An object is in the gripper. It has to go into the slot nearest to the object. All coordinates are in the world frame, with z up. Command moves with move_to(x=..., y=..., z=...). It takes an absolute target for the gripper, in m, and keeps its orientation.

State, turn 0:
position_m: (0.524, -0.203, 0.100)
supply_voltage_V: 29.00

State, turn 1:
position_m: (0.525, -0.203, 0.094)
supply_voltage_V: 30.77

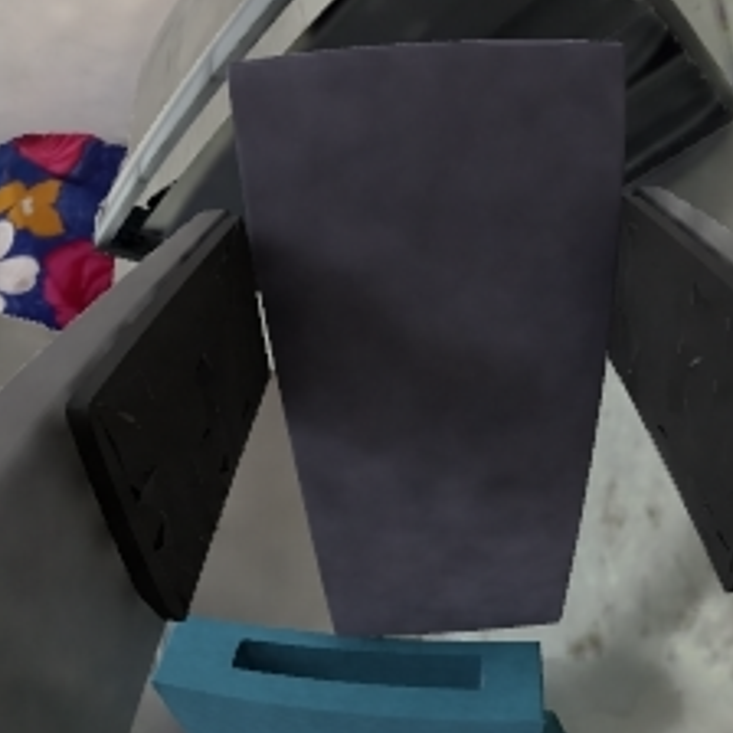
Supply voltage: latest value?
30.77 V
